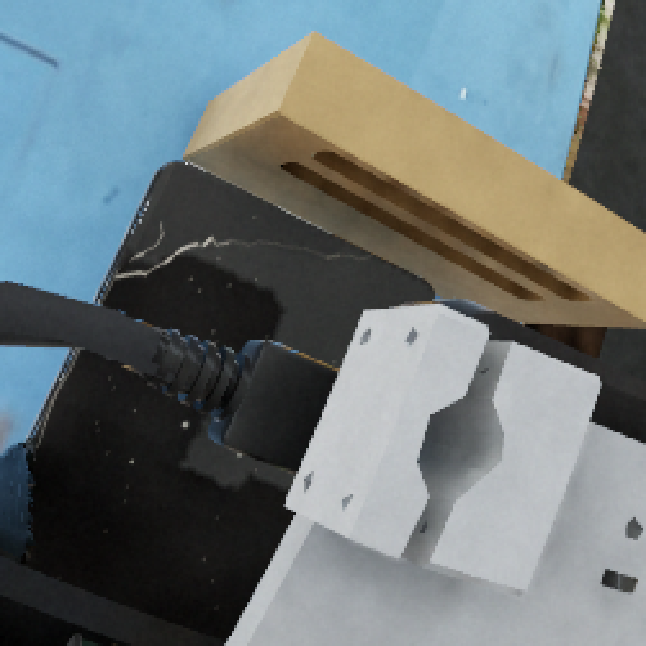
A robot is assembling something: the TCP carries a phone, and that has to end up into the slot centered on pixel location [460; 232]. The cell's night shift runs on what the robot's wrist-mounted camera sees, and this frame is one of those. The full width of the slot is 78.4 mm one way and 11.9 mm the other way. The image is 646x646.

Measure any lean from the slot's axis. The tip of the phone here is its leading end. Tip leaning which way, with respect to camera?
Toward the camera.
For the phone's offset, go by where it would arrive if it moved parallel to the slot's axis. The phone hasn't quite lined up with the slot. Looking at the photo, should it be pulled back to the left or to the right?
It should be pulled back to the right.
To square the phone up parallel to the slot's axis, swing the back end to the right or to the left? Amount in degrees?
0°
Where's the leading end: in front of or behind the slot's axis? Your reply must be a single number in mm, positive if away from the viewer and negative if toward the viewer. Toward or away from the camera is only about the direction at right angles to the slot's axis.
+6.6
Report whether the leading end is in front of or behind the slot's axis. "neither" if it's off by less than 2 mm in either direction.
Behind
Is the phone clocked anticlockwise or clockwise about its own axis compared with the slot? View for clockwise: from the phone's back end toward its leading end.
Anticlockwise
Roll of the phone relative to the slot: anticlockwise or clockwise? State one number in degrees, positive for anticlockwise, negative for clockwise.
+2
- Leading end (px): [308, 222]
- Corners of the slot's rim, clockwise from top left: [306, 155], [327, 148], [597, 300], [567, 300]
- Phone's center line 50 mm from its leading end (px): [217, 417]
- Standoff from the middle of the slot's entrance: 10.1 mm
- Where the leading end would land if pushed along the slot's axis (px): [325, 184]
